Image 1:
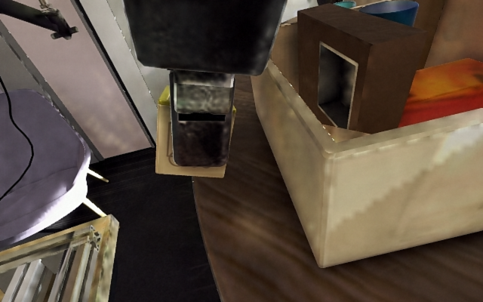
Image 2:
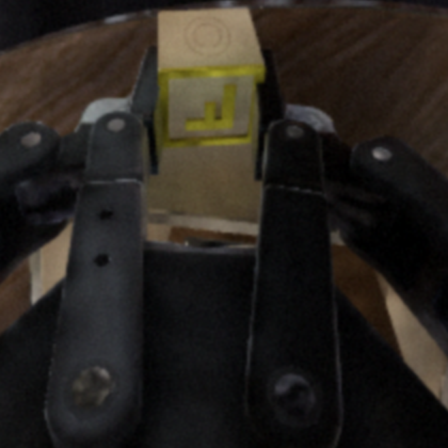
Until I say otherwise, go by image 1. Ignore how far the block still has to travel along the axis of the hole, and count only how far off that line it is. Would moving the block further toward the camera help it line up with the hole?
No

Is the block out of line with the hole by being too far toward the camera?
Yes

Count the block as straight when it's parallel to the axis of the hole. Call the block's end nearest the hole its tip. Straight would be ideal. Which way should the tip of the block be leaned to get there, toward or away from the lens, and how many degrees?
Toward the lens, 12°

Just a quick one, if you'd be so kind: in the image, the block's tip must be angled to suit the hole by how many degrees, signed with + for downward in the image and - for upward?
-20°

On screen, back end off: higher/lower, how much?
Higher, 20°

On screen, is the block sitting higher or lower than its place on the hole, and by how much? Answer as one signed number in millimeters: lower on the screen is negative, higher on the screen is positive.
-8.4 mm
